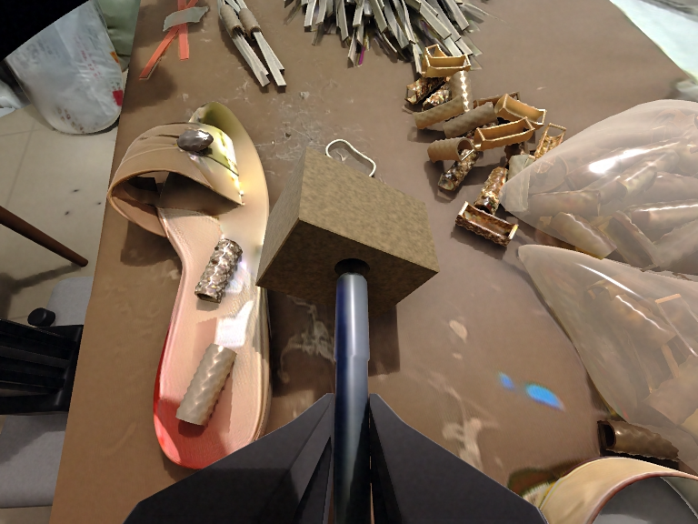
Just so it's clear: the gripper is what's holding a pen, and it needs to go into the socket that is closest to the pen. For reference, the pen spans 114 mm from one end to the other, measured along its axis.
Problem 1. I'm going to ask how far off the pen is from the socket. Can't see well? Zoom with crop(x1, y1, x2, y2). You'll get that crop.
crop(280, 220, 440, 380)
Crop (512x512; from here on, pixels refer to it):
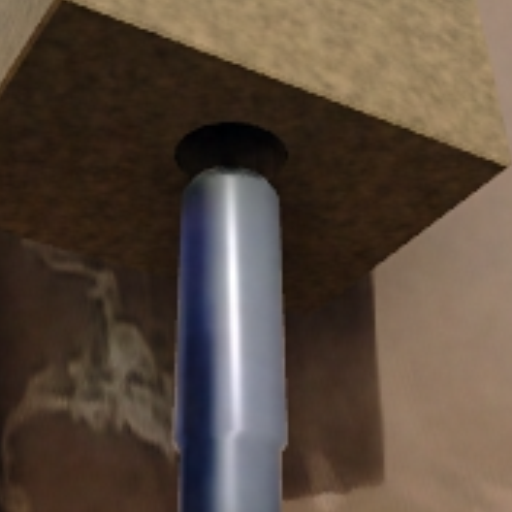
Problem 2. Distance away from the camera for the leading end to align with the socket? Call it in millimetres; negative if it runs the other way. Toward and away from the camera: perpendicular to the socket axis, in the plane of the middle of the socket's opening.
-4
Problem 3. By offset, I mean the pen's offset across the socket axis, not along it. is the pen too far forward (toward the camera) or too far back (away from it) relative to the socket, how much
too far back, 4 mm
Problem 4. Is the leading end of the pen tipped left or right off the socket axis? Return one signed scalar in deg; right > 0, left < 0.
1
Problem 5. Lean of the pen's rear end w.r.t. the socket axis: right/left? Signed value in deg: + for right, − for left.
-1
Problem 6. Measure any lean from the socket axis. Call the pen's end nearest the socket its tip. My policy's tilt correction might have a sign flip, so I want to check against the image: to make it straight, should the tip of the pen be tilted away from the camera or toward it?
The tip should be tilted away from the camera.
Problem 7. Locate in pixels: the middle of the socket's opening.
[231, 156]
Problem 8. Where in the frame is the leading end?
[230, 183]
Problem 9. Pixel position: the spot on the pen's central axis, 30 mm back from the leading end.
[230, 406]
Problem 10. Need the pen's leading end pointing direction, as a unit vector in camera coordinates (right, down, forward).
[0.00, -0.85, 0.52]
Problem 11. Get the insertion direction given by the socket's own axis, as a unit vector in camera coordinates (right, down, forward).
[-0.01, -0.79, 0.61]
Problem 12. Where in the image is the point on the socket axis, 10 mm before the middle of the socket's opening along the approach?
[232, 220]
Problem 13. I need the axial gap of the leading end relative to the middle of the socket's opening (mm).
2 mm
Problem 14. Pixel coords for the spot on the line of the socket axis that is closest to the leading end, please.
[231, 167]
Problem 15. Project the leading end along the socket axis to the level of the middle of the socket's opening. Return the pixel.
[229, 173]
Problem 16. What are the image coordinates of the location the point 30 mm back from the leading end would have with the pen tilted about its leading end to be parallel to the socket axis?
[234, 395]
